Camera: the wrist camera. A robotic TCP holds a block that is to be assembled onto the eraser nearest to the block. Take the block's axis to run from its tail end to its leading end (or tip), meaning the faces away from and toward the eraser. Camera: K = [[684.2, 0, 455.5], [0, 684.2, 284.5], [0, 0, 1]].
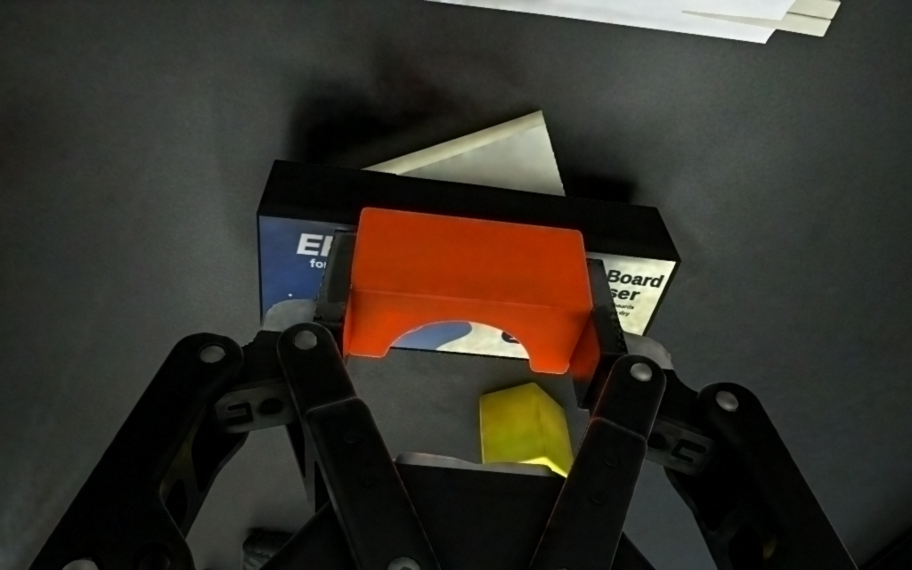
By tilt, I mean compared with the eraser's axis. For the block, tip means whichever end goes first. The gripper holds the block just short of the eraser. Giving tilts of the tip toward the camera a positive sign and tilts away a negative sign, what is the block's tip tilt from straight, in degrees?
+6.8°

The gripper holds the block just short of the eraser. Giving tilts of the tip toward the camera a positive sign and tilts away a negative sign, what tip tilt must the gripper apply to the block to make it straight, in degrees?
-6.8°

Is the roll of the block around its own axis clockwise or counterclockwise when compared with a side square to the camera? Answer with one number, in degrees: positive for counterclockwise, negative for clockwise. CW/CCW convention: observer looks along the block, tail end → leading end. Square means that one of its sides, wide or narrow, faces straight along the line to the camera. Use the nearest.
-7.4

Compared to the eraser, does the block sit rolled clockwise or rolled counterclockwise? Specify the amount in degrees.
Counterclockwise, 1.7 degrees

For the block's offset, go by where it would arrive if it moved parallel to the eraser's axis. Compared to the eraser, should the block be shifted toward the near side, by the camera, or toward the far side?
Toward the far side, 24 mm.

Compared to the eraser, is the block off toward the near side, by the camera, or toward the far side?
Toward the near side, 24 mm.

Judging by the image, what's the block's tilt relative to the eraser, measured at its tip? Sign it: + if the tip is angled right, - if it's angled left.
3.3°

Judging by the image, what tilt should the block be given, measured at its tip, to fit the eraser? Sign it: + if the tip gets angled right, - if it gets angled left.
-3.3°
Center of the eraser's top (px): [466, 301]
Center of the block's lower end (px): [466, 253]
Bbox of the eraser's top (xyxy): [256, 212, 687, 371]
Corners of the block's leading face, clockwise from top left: [361, 203], [583, 228], [557, 297], [359, 276]
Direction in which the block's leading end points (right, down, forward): [0.02, -0.74, 0.67]
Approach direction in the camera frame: [-0.03, -0.66, 0.75]
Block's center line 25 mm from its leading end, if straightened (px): [470, 313]
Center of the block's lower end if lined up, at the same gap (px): [467, 313]
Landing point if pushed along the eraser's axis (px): [465, 241]
